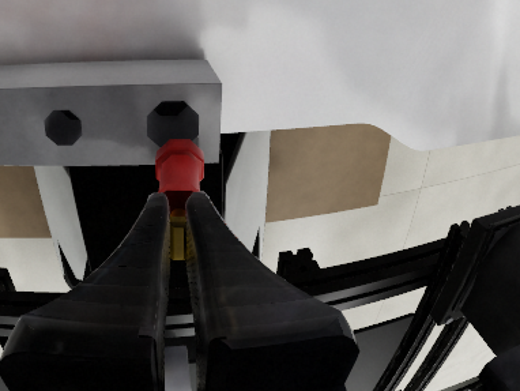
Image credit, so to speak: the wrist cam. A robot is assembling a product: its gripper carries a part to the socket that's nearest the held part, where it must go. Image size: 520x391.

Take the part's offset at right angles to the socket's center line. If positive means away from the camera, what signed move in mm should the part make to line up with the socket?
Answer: -13 mm
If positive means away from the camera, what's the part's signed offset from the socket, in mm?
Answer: +13 mm
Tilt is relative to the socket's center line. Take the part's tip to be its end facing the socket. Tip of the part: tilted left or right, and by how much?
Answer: Right by 4°
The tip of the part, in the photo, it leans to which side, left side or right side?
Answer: right
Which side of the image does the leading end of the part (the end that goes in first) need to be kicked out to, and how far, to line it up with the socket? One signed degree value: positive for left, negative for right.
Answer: 4°
